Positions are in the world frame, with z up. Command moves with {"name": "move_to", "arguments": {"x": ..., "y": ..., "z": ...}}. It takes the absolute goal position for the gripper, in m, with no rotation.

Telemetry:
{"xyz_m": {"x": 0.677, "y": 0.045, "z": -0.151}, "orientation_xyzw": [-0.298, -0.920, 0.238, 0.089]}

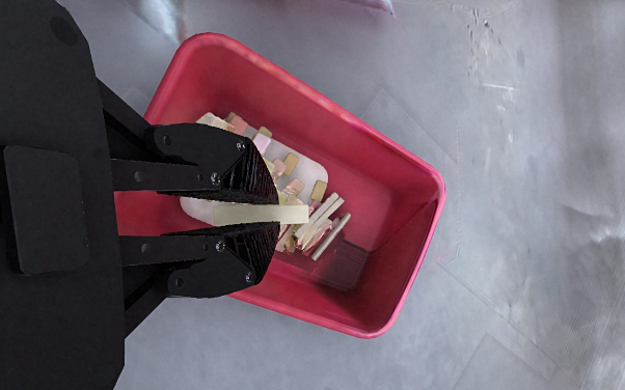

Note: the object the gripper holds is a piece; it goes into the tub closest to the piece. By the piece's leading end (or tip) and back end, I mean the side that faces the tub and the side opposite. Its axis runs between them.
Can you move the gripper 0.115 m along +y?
{"name": "move_to", "arguments": {"x": 0.677, "y": 0.160, "z": -0.151}}

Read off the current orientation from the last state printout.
[-0.298, -0.920, 0.238, 0.089]
